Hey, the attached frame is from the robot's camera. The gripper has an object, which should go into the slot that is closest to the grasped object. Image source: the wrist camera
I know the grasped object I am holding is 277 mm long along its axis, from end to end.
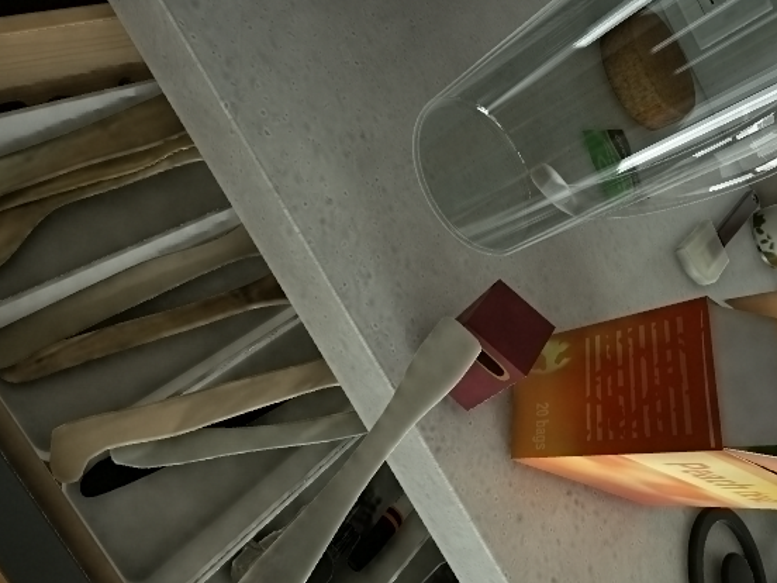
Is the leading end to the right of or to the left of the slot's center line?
left

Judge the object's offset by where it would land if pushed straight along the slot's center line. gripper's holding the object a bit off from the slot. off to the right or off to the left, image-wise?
to the left

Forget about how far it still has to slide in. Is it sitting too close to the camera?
Yes

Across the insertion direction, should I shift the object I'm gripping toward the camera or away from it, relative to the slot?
I should shift it away from the camera.

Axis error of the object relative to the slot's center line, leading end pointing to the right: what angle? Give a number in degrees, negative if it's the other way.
-1

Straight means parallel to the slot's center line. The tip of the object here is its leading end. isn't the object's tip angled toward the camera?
no
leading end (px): (463, 331)
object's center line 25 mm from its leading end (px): (440, 363)
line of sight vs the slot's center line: 48 degrees
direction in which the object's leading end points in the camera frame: [0.56, -0.53, 0.64]
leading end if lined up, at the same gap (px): (477, 366)
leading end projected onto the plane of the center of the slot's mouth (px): (469, 323)
